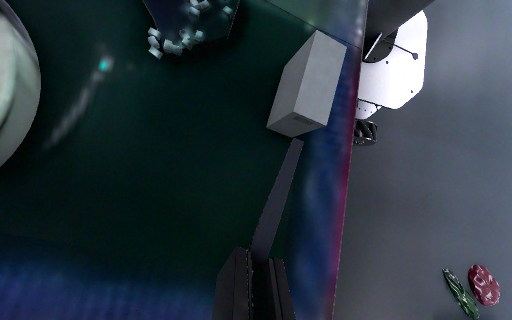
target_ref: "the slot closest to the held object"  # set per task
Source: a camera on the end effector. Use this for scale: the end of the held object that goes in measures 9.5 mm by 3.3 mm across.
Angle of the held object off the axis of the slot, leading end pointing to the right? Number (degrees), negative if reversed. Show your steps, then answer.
Leading end at (298, 139)
50 mm back along its center line: (270, 215)
If it were straight, that would be at (276, 217)
The difference has a component of 6.5 px to the left
At about 1.68 px/mm, that's 6.5 / 1.68 = 3.9 mm
Its rear end leans asin(3.9 / 50) = 4° that way, so its leading end points to the right
Final answer: 4
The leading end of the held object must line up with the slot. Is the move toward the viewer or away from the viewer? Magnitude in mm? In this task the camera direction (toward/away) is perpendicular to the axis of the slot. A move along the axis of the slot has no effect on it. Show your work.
Leading end at (298, 139), slot at (303, 120)
Gap along the axis ≈ 11.7 mm
Pushed straight in, it lands at (303, 122)
Its miss has a component of 2.0 px away from the viewer
Scale that way ≈ 0.59 px/mm
Offset = 2.0 / 0.59 = 3.4 mm
Final answer: Toward, 3.4 mm
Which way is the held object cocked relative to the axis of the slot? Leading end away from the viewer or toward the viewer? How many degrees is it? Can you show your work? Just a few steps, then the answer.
If it were straight, the held object would be seen about 74° from end-on
It's seen about 74° from end-on
Its rear end leans 74 - 74 = 0°
Final answer: 0°
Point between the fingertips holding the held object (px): (249, 269)
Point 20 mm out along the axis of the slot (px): (295, 150)
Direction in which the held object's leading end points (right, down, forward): [0.36, -0.93, 0.11]
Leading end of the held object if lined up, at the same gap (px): (298, 138)
